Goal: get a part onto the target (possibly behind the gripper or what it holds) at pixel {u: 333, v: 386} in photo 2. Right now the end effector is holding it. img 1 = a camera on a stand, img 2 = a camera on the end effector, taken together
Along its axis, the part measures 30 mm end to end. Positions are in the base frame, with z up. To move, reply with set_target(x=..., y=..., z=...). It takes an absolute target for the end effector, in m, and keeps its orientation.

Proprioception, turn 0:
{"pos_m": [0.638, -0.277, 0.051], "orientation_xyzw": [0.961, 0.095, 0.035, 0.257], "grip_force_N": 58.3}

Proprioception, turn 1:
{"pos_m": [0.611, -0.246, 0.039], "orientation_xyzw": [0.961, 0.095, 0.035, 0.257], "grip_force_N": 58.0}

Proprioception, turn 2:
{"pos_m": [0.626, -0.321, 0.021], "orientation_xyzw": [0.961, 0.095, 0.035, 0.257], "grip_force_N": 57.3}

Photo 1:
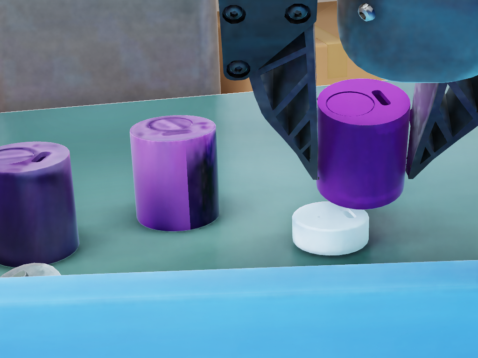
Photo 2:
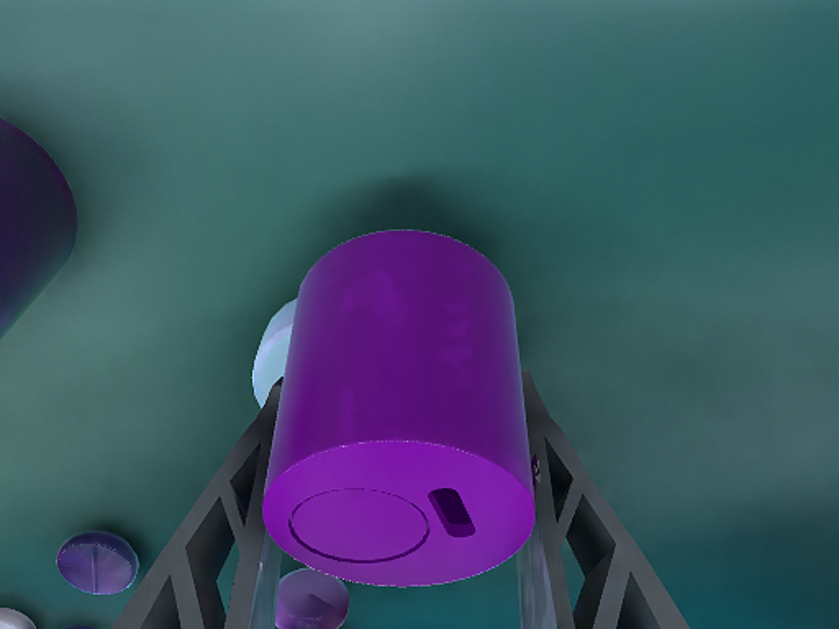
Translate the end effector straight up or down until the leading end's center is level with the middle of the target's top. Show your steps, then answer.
Now at [0.626, -0.321, 0.021]
Move by [0.000, 0.000, -0.004]
x: 0.626 + 0.000 = 0.626
y: -0.321 + 0.000 = -0.321
z: 0.021 - 0.004 = 0.017
Answer: set_target(x=0.626, y=-0.321, z=0.017)
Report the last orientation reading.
[0.961, 0.095, 0.035, 0.257]
